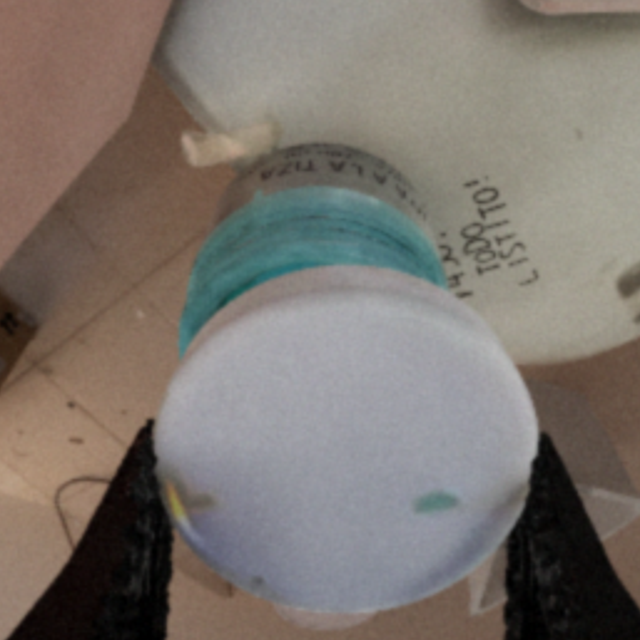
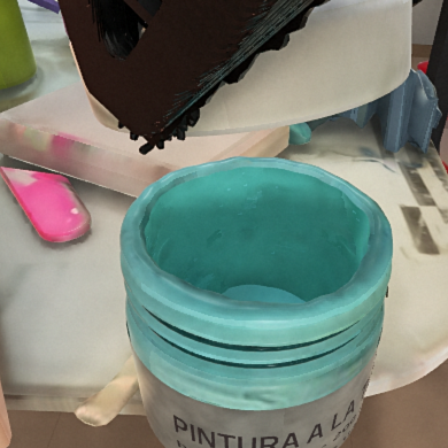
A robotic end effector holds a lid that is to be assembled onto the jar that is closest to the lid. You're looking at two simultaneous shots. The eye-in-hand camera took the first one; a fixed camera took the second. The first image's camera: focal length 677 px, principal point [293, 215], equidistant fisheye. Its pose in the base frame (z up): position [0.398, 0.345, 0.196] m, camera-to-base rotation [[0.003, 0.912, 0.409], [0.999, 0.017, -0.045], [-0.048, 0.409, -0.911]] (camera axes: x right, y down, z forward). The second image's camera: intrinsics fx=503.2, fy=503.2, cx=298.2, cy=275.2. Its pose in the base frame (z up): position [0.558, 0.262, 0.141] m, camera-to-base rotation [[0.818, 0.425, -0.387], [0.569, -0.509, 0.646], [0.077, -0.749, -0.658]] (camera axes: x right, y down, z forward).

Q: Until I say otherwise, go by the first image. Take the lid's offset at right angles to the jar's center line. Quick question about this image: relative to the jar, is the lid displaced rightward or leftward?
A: It's displaced rightward.
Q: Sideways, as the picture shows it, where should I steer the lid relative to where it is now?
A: Further left
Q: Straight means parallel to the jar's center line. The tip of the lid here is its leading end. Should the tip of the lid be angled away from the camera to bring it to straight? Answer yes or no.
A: no
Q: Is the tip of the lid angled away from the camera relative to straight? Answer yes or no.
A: yes
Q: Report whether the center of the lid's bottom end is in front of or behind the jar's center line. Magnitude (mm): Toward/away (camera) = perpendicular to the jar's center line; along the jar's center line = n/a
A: 8 mm in front
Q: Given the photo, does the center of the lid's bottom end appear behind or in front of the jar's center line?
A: in front
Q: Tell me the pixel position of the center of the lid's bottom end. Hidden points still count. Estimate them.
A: [344, 434]
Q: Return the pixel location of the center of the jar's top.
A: [316, 373]
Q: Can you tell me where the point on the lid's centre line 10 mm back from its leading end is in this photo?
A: [345, 460]
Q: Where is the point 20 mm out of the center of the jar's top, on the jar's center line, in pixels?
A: [315, 429]
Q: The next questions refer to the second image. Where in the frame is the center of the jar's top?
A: [261, 219]
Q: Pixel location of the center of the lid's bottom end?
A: [252, 82]
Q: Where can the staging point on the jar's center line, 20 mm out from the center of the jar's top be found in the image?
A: [264, 145]
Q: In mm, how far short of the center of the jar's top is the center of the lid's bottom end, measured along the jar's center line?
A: 30 mm
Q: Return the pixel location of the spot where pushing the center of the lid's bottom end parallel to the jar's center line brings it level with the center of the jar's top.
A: [250, 197]
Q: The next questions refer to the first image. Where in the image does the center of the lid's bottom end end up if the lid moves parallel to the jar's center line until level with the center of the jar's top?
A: [343, 345]
